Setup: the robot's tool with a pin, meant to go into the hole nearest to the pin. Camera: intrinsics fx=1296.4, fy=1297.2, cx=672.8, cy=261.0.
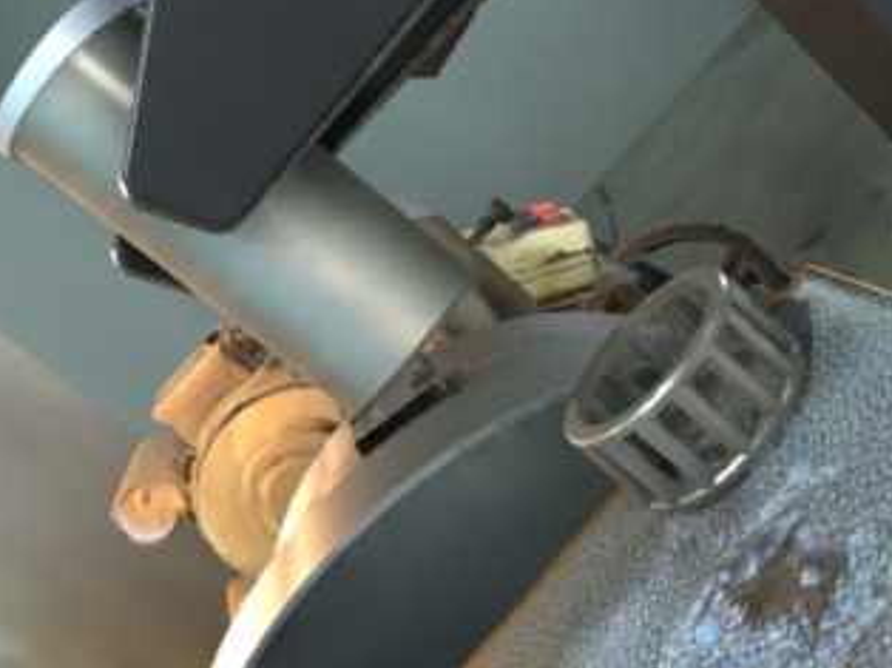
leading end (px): (419, 346)
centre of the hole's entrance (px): (641, 351)
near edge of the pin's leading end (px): (418, 353)
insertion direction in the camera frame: [0.70, 0.65, 0.31]
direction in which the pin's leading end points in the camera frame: [0.76, 0.64, 0.15]
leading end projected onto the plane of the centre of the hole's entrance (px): (540, 446)
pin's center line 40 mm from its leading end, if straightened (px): (106, 88)

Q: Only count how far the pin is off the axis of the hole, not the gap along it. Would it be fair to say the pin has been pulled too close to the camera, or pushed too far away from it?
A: pushed

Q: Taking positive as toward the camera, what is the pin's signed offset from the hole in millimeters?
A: -5.0 mm

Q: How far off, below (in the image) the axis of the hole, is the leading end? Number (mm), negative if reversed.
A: 15.0

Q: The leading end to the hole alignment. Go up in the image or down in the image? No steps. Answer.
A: up

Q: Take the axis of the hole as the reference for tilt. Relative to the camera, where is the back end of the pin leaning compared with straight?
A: Away from the camera

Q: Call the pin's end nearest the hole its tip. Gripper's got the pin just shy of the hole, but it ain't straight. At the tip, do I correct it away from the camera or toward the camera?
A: Away
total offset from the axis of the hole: 15.8 mm
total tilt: 10 degrees
